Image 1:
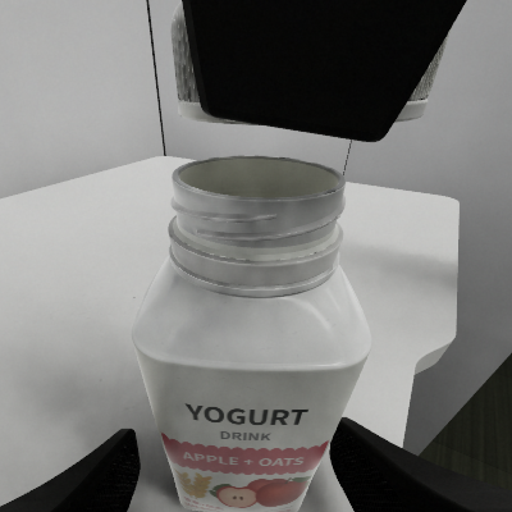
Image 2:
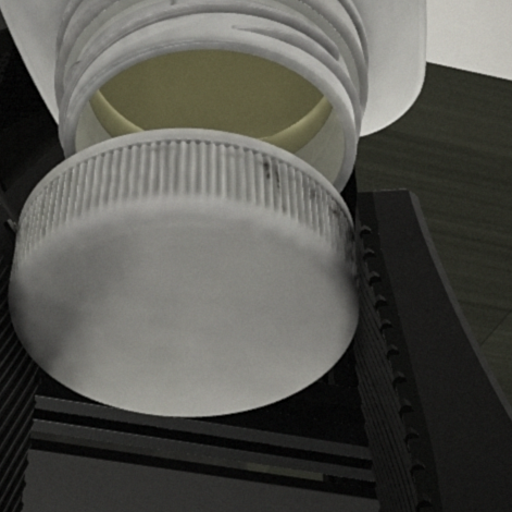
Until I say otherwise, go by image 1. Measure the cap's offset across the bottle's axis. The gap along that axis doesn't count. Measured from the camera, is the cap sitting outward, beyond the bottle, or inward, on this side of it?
Inward

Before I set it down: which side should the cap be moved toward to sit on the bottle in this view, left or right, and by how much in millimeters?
Left, 5.9 millimeters

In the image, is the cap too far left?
No

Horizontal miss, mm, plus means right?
5.9 mm
